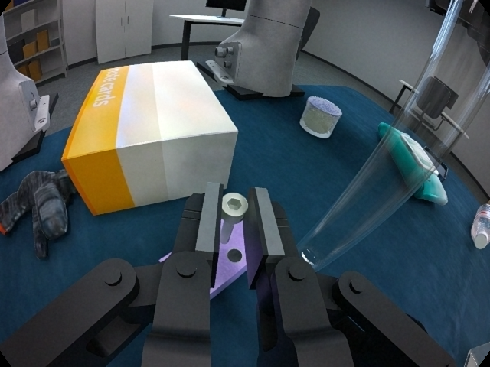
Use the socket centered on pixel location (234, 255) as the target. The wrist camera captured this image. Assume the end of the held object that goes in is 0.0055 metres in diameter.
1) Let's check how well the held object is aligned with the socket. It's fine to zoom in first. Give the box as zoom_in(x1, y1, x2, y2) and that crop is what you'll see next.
zoom_in(170, 200, 270, 300)
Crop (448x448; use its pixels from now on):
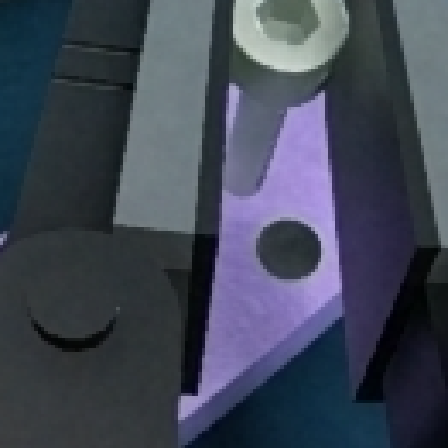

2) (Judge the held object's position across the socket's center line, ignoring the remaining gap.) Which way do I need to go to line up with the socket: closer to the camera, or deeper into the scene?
Closer to the camera.

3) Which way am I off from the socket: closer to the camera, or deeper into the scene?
Deeper into the scene.

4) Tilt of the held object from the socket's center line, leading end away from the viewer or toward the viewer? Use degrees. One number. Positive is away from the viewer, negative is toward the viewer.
+4

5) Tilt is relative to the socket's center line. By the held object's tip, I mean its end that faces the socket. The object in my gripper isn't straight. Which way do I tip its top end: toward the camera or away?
Away from the camera.
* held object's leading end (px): (242, 179)
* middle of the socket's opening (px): (289, 249)
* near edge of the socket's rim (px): (280, 278)
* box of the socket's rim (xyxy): [256, 219, 321, 280]
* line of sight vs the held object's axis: 22°
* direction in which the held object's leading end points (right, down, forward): [-0.19, 0.60, 0.78]
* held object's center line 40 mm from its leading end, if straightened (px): (287, 1)
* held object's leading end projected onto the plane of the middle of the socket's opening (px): (231, 219)
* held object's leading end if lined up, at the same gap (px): (305, 211)
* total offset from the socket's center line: 9 mm
